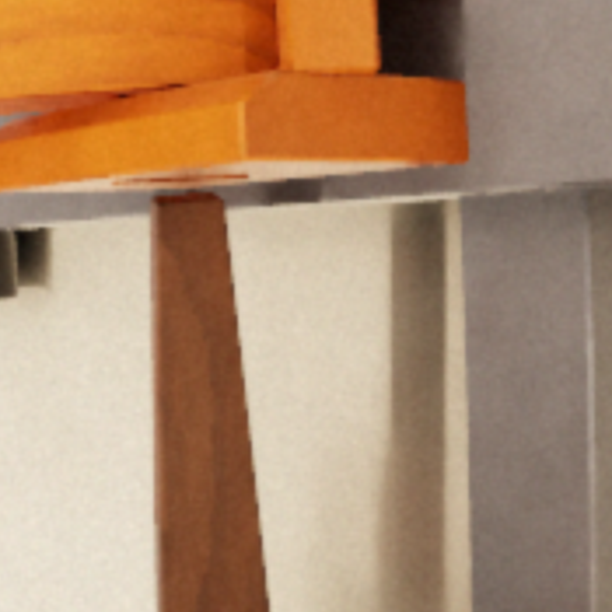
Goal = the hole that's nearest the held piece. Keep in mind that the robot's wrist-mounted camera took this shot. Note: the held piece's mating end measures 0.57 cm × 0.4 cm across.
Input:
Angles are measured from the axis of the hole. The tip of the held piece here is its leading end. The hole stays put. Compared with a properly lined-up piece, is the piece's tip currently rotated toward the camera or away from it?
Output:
The tip is rotated 9° toward the camera.
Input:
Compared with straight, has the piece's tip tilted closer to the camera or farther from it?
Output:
Closer to the camera.
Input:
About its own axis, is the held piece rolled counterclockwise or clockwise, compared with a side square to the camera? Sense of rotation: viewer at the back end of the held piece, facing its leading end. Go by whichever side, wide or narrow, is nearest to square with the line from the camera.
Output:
clockwise
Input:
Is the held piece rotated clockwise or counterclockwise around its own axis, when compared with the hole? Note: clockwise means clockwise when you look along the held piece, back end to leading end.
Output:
clockwise
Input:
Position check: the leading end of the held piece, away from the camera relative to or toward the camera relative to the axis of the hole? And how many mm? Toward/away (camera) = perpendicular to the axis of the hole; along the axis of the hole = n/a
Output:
Unclear from this view: somewhere between 17.0 mm toward and 7.0 mm away. A closer look or another angle would help.
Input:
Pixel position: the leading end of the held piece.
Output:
(186, 197)
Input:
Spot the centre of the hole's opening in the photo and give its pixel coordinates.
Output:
(180, 177)
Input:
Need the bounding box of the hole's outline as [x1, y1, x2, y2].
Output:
[117, 172, 241, 183]
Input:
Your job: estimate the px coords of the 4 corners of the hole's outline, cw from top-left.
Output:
(117, 180), (241, 172), (240, 175), (121, 183)
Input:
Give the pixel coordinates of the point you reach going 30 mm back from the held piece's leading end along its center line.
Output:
(211, 593)
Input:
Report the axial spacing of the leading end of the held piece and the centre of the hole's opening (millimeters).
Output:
1.5 mm
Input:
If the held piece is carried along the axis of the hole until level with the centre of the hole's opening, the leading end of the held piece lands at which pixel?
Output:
(184, 175)
